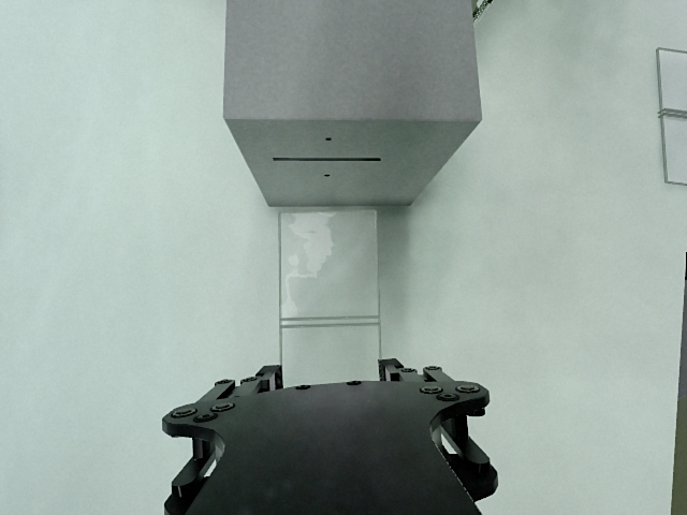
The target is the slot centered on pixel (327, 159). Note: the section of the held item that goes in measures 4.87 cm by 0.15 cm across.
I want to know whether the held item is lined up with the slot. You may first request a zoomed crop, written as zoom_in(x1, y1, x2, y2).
zoom_in(70, 100, 460, 490)
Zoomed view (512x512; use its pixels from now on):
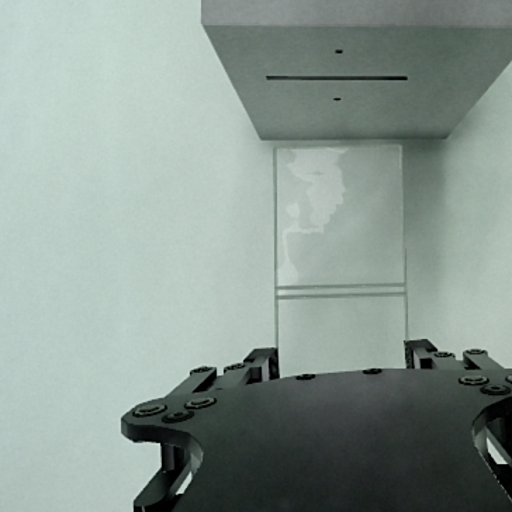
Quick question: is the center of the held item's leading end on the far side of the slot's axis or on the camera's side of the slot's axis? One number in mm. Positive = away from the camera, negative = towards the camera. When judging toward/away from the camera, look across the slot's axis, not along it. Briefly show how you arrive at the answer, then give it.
Leading end at (338, 145), slot at (338, 78)
Gap along the axis ≈ 20.5 mm
Pushed straight in, it lands at (337, 93)
Its miss has a component of 15.8 px away from the camera
Scale that way ≈ 1.13 px/mm
Offset = 15.8 / 1.13 = 14.0 mm
=> +14.0
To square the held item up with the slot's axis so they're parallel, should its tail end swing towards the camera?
Yes
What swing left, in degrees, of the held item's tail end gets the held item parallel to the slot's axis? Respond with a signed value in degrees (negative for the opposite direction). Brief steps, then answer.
Leading end at (338, 145)
50 mm back along its center line: (341, 278)
If it were straight, that would be at (340, 279)
The difference has a component of 0.1 px right
At about 2.74 px/mm, that's 0.1 / 2.74 = 0.0 mm
Its tail end leans asin(0.0 / 50) = 0° that way
=> 0
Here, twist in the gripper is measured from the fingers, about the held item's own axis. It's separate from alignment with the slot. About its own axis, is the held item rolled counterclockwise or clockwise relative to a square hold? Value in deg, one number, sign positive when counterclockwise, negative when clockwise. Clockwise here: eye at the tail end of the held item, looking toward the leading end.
-1
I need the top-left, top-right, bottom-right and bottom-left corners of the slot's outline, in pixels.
(265, 76), (409, 76), (407, 80), (266, 79)
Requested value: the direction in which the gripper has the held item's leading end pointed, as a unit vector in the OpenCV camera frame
[-0.02, -1.00, 0.07]
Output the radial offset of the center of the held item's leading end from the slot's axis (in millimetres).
14.0 mm
